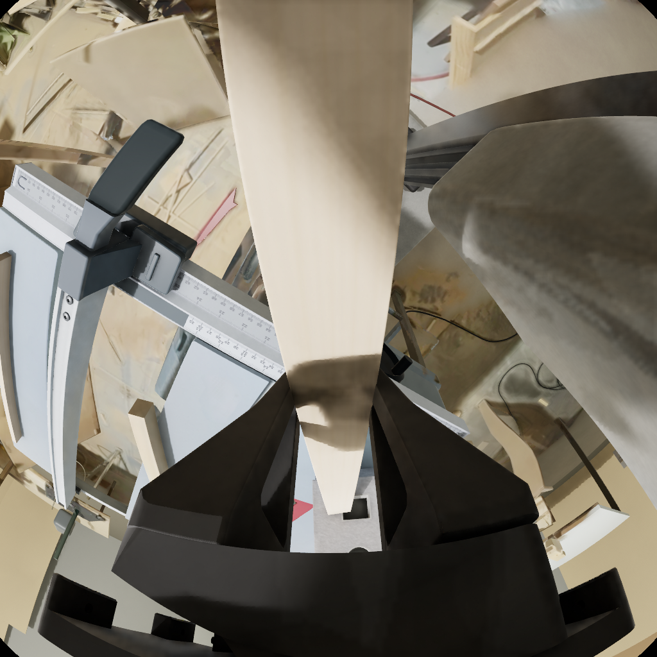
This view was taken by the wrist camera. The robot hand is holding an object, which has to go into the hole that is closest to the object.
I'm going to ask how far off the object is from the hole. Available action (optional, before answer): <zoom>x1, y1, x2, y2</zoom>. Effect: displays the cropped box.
<zoom>280, 430, 400, 550</zoom>
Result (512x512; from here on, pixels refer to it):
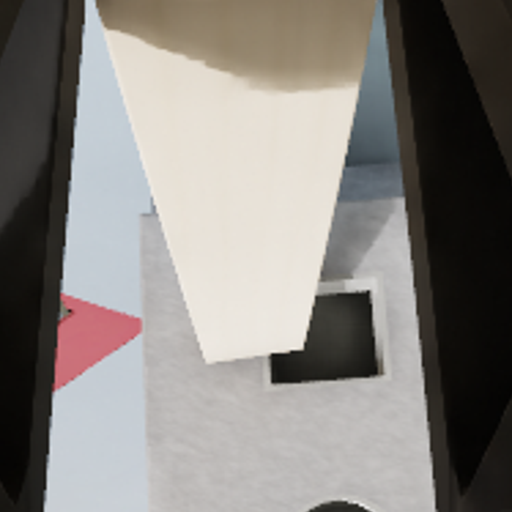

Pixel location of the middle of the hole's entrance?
(324, 331)

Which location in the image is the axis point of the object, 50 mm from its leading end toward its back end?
(245, 282)

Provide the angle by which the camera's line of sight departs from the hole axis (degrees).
8 degrees

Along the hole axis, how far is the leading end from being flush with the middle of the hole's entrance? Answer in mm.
Can't tell exactly when looking along the axis: roughly 0 to 23 mm. A side view would settle it.

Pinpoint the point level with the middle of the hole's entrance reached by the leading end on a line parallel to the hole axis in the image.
(247, 314)

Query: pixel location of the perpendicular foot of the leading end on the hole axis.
(324, 331)

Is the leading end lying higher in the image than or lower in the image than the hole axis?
higher

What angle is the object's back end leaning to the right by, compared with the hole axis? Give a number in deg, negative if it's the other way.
1

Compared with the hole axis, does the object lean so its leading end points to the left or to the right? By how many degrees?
left, 1 degree

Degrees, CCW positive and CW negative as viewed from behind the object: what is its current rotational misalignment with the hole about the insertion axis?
6°

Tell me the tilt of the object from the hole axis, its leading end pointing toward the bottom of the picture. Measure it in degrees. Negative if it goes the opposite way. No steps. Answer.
1
